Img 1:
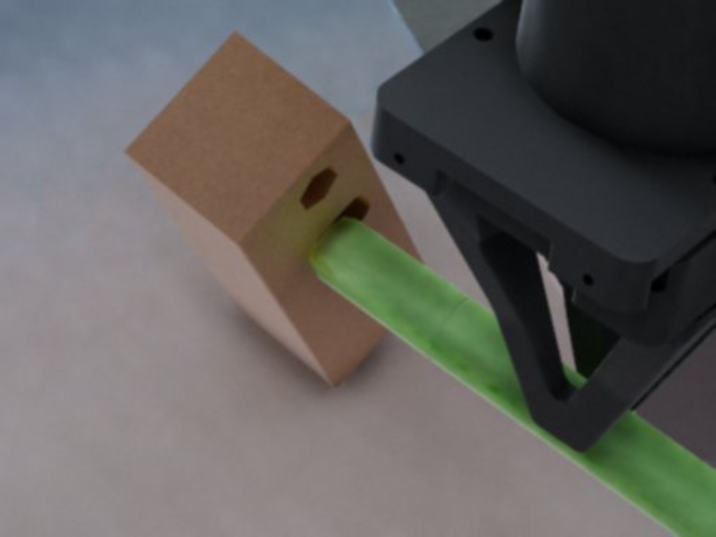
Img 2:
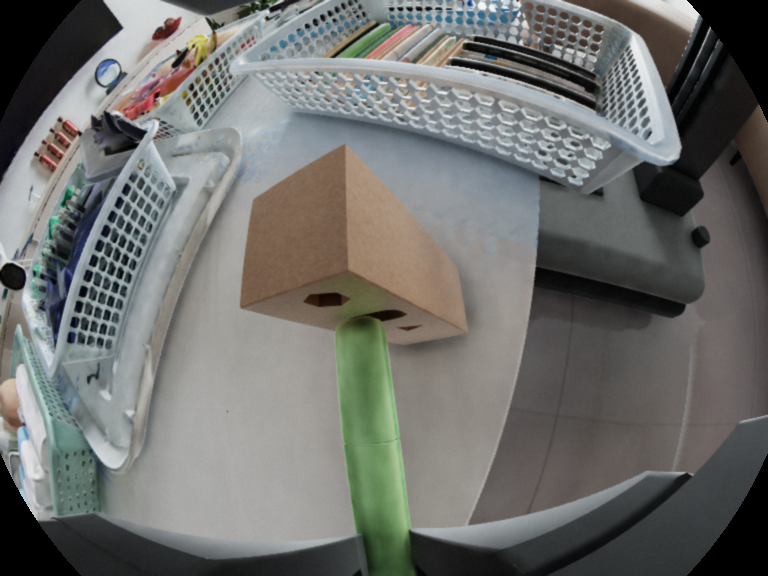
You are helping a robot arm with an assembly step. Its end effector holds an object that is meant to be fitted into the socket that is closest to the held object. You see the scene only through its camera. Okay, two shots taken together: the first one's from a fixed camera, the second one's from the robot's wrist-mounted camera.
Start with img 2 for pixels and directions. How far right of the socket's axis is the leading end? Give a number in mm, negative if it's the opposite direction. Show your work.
Leading end at (358, 320), socket at (377, 317)
Gap along the axis ≈ 0.7 mm
Pushed straight in, it lands at (358, 318)
Its miss has a component of 19.1 px left
Scale that way ≈ 3.16 px/mm
Offset = 19.1 / 3.16 = 6.0 mm
Answer: -6.0

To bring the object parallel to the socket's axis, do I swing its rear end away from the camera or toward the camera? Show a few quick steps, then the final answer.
If it were straight, the object would be seen about 77° from end-on
It's seen about 74° from end-on
Its rear end leans 77 - 74 = 3° toward the camera, so its leading end points away from the camera
Answer: Away

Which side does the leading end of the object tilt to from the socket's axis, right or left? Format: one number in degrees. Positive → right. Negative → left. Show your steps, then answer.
Leading end at (358, 320)
50 mm back along its center line: (375, 480)
If it were straight, that would be at (371, 478)
The difference has a component of 4.7 px right
At about 3.37 px/mm, that's 4.7 / 3.37 = 1.4 mm
Its rear end leans asin(1.4 / 50) = 2° that way, so its leading end points left
Answer: -2
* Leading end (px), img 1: (326, 240)
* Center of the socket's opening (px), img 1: (341, 227)
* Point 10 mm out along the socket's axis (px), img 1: (373, 252)
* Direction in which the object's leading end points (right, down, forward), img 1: [-0.75, -0.53, 0.40]
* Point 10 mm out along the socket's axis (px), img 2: (379, 348)
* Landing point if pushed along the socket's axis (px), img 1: (324, 238)
